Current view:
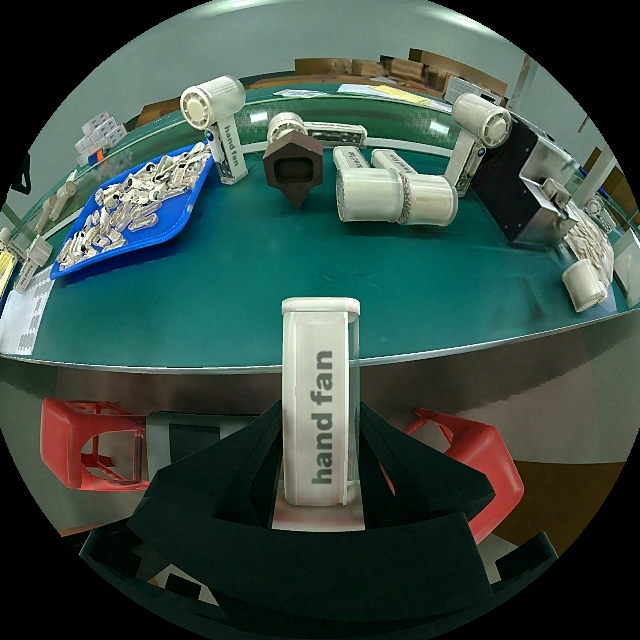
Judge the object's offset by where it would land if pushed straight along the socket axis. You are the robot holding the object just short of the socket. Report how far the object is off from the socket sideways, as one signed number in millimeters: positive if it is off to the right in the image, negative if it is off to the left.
+24 mm

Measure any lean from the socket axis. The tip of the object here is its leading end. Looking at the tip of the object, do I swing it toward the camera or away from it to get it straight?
Away

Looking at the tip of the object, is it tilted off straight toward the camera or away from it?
Toward

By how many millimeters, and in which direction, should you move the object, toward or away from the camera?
17 mm away from the camera
